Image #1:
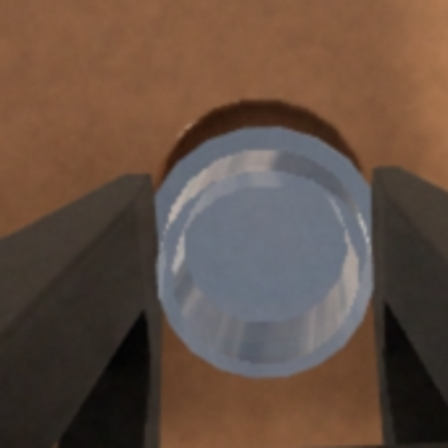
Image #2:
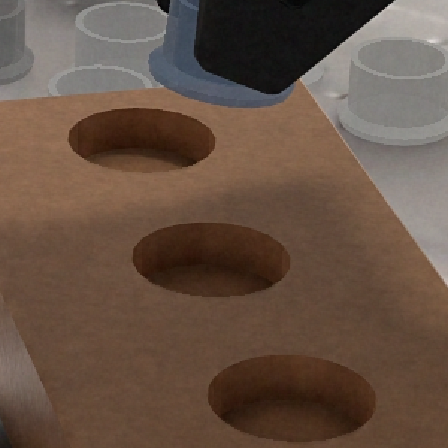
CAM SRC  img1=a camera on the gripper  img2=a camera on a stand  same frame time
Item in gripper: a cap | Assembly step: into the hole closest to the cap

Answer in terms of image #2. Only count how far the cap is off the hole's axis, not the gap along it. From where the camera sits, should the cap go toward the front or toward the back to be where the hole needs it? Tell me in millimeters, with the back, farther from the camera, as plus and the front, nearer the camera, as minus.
-1.7 mm

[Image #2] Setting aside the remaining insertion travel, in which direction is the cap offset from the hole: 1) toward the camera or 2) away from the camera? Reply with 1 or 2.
2

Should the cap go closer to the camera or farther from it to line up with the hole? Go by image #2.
Closer

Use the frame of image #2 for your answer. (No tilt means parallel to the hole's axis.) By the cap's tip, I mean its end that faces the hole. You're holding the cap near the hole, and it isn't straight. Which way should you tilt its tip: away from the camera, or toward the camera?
away

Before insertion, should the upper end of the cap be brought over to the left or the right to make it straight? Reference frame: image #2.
left

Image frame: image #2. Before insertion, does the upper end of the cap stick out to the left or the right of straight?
right

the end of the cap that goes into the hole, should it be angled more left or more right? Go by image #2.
right
